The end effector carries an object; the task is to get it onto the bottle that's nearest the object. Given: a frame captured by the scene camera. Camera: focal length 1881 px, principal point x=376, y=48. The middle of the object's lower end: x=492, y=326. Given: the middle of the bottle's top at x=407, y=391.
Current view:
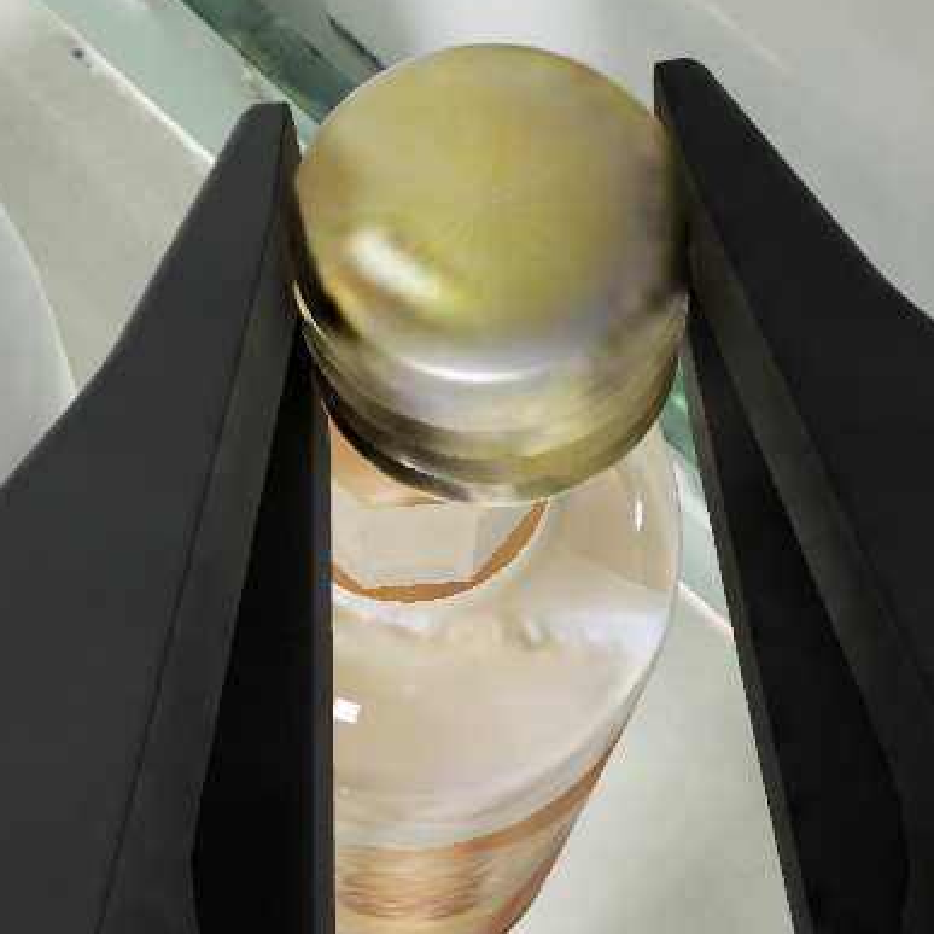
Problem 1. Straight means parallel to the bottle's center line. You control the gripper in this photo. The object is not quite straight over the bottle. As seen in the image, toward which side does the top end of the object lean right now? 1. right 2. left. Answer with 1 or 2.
2

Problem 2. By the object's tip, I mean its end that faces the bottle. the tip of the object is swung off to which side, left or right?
right

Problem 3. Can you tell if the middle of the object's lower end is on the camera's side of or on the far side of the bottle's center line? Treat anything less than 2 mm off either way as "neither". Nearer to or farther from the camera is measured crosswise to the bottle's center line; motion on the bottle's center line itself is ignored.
Far side

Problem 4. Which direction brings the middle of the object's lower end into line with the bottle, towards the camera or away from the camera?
Towards

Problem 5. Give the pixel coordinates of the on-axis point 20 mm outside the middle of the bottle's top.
x=409, y=270

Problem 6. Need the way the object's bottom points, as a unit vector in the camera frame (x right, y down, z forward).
[0.08, 0.55, 0.83]

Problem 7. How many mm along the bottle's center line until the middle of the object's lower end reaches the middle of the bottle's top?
5.5 mm

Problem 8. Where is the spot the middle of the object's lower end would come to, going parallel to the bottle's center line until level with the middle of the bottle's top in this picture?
x=488, y=357

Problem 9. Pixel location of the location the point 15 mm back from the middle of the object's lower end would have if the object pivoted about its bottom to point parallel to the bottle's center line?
x=503, y=229
